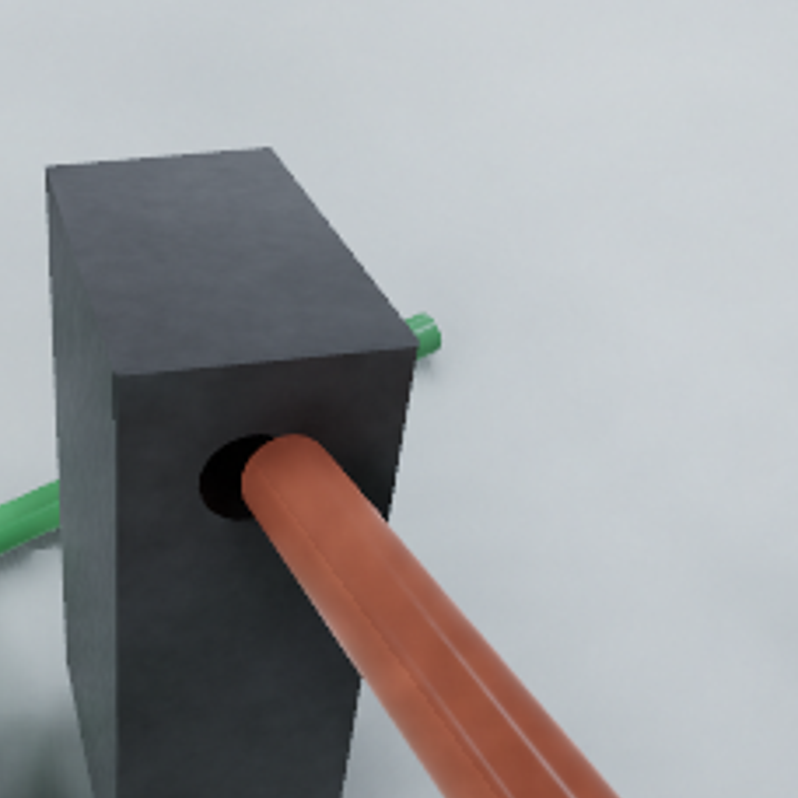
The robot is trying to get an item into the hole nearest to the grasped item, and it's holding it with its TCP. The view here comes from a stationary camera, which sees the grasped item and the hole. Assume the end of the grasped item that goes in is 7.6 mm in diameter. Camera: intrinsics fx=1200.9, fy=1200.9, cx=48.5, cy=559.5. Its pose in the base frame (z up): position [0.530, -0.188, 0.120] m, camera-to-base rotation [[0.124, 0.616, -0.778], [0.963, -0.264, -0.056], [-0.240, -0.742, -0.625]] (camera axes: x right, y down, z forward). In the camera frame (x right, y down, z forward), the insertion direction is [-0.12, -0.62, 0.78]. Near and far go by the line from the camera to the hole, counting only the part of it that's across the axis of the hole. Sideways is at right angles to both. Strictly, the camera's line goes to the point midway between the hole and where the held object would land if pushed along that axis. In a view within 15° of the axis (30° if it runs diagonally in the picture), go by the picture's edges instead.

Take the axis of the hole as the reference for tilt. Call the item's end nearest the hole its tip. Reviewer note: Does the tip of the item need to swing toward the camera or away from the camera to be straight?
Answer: The tip needs to swing 5° toward the camera.

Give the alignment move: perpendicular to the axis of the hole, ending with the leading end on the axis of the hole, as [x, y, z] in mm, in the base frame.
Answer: [0.0, -2.7, 0.3]

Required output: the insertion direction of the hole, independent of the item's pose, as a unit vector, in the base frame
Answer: [-1.00, 0.00, 0.00]

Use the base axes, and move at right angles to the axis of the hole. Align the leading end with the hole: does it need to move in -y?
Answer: yes

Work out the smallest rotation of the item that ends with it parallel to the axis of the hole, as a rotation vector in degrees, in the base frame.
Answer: [0, 6, -5]

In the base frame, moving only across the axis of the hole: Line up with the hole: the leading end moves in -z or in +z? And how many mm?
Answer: 0.3 mm +z

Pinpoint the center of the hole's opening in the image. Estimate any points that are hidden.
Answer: (249, 478)

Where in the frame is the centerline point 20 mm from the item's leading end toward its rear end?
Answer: (390, 614)

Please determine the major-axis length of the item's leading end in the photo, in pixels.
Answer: 95

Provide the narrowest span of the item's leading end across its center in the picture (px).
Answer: 77

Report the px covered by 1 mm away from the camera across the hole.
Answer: 9.7

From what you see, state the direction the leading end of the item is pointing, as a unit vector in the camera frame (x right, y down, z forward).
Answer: [-0.18, -0.51, 0.84]

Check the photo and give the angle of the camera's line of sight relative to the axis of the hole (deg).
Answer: 38

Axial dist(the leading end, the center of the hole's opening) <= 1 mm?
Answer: yes

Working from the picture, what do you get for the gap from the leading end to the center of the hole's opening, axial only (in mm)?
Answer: 0.8

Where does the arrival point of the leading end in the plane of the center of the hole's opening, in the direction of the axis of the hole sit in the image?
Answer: (283, 472)

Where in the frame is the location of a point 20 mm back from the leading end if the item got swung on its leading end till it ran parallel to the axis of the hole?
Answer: (367, 644)

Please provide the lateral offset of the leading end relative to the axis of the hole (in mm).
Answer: 2.7
